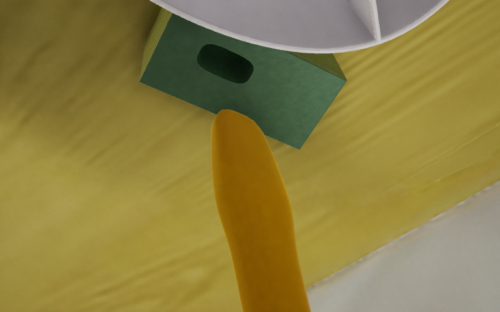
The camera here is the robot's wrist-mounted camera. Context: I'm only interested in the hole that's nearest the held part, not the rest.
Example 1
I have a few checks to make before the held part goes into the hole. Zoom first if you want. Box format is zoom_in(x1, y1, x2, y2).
zoom_in(110, 30, 390, 310)
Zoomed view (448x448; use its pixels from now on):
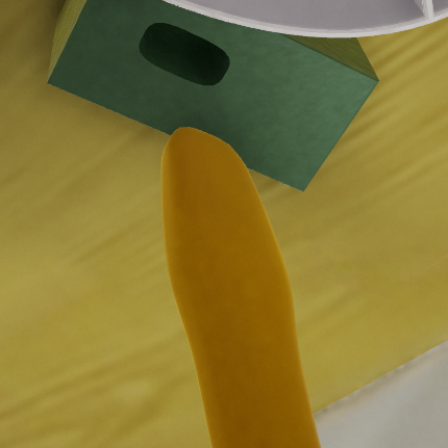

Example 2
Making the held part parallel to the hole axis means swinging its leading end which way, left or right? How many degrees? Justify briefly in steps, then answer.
Leading end at (199, 140)
50 mm back along its center line: (231, 287)
If it were straight, that would be at (220, 286)
The difference has a component of 10.9 px right
At about 5.87 px/mm, that's 10.9 / 5.87 = 1.9 mm
Its rear end leans asin(1.9 / 50) = 2° that way, so its leading end points left
Final answer: 2° right

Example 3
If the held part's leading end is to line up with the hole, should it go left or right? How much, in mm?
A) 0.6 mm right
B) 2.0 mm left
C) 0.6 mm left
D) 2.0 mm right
C

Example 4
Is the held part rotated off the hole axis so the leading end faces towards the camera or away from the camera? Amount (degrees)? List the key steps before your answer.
Leading end at (199, 140)
50 mm back along its center line: (231, 287)
If it were straight, that would be at (220, 286)
The difference has a component of 3.0 px away from the camera
At about 4.53 px/mm, that's 3.0 / 4.53 = 0.7 mm
Its rear end leans asin(0.7 / 50) = 1° that way, so its leading end points towards the camera
Final answer: 1° towards

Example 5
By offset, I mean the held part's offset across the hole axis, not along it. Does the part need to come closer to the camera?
Yes.

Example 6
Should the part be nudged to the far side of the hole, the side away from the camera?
No

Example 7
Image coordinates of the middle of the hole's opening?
(184, 55)

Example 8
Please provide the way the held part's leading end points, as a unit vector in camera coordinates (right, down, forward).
[-0.13, -0.56, 0.82]

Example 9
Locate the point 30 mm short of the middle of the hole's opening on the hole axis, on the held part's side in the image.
(193, 114)

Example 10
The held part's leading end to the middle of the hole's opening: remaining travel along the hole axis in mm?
29.7 mm

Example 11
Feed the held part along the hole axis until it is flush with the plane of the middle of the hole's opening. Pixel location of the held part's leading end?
(190, 79)

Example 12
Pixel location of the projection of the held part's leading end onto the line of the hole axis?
(192, 113)
